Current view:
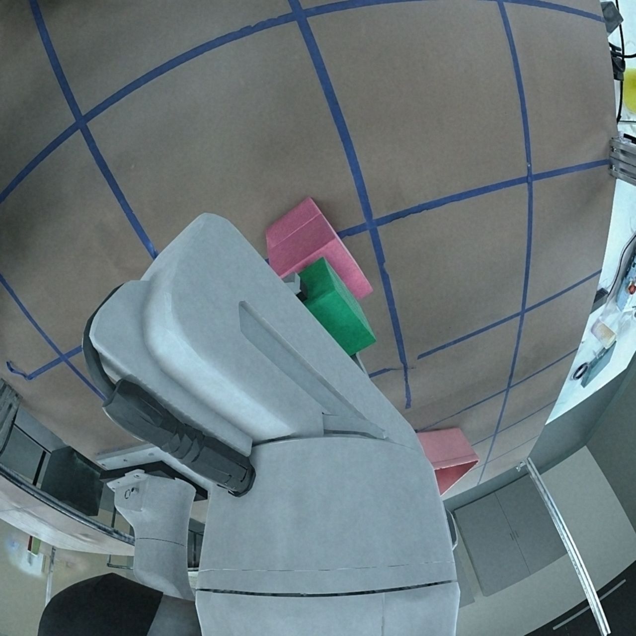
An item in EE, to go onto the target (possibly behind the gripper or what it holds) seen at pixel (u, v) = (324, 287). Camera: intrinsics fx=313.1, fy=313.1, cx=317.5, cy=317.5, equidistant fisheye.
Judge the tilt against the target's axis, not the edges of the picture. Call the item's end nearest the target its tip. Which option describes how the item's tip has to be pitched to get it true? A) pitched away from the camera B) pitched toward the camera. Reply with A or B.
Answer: B
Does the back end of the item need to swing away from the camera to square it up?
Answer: Yes
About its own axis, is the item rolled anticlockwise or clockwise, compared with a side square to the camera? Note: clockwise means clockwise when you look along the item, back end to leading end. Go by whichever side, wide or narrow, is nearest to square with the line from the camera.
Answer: Anticlockwise
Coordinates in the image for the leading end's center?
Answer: [312, 299]
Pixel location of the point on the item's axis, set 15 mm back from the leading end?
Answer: [314, 309]
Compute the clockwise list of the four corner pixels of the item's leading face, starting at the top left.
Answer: [265, 296], [323, 255], [358, 302], [304, 337]
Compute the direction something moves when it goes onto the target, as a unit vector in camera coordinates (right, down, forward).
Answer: [-0.16, -0.59, 0.79]
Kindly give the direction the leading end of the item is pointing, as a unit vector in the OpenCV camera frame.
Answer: [-0.09, -0.53, 0.84]
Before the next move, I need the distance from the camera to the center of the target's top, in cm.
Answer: 24.0 cm
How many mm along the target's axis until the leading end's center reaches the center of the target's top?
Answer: 12.0 mm
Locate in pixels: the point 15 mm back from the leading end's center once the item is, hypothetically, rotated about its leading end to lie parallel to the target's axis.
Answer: [316, 311]
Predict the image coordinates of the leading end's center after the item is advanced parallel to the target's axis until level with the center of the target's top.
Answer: [310, 291]
